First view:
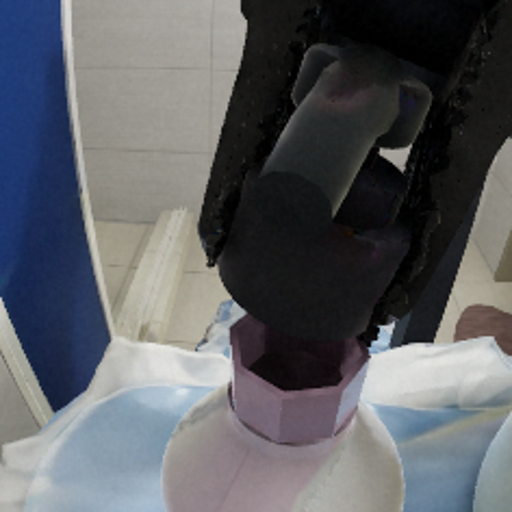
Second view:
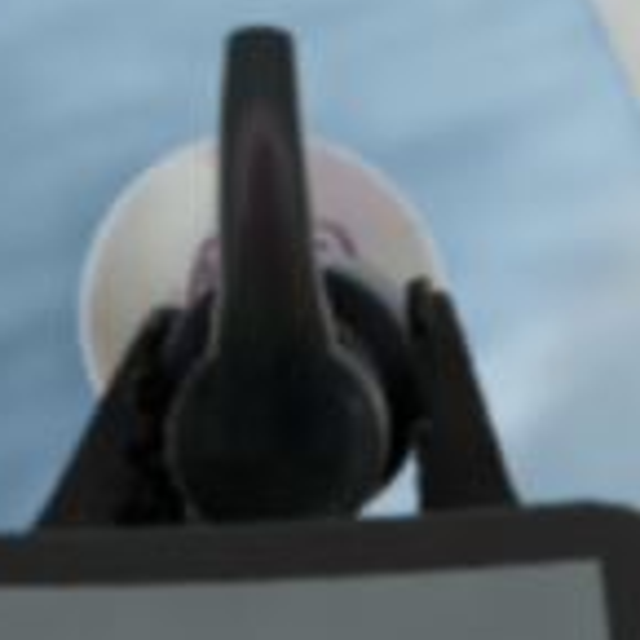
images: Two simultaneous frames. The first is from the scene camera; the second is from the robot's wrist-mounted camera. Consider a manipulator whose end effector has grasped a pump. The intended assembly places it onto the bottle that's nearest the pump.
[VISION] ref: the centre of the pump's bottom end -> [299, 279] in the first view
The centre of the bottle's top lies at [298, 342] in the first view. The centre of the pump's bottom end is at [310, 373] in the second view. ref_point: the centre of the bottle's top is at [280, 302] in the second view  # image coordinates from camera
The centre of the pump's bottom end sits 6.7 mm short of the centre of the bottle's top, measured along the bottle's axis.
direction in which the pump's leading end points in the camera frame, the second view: [0.20, -0.04, 0.98]
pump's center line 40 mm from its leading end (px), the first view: [383, 69]

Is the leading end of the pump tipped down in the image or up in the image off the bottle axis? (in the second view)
up

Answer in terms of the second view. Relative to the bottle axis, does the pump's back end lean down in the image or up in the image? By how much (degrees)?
down, 6 degrees
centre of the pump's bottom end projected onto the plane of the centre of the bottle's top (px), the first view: [297, 307]

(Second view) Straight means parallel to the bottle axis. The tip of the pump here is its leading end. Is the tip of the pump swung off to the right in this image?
Yes.

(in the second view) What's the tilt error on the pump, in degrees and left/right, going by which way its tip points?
12° right

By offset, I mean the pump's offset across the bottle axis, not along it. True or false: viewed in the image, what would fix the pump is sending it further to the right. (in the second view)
False

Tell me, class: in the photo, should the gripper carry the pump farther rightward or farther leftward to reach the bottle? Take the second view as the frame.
It should carry it farther leftward.

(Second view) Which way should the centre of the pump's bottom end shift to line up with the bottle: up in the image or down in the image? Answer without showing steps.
up
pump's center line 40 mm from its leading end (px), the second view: [252, 439]
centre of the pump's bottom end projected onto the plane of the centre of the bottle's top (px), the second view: [305, 370]
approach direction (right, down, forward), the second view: [-0.01, 0.06, 1.00]
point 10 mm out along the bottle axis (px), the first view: [303, 300]

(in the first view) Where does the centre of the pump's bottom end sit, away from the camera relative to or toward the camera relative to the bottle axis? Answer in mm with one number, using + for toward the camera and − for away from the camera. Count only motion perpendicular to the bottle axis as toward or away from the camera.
-9.4

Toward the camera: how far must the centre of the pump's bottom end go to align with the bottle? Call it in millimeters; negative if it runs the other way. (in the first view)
9.4
